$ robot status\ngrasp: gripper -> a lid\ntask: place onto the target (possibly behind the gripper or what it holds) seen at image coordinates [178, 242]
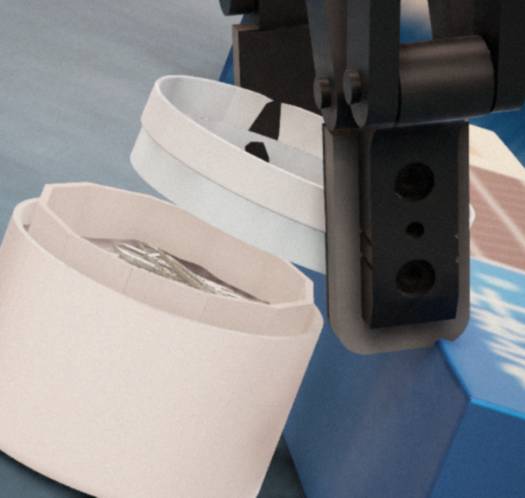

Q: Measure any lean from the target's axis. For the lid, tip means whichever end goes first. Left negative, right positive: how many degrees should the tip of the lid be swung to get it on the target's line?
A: 2°
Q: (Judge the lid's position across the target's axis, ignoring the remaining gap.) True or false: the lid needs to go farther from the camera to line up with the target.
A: False
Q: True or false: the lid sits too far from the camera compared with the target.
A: True
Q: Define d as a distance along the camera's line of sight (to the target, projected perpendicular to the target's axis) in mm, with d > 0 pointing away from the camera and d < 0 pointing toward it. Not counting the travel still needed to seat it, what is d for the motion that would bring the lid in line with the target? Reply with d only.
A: -5
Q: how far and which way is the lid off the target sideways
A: 15 mm right
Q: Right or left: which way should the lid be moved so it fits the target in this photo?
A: left
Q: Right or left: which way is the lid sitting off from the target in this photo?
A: right
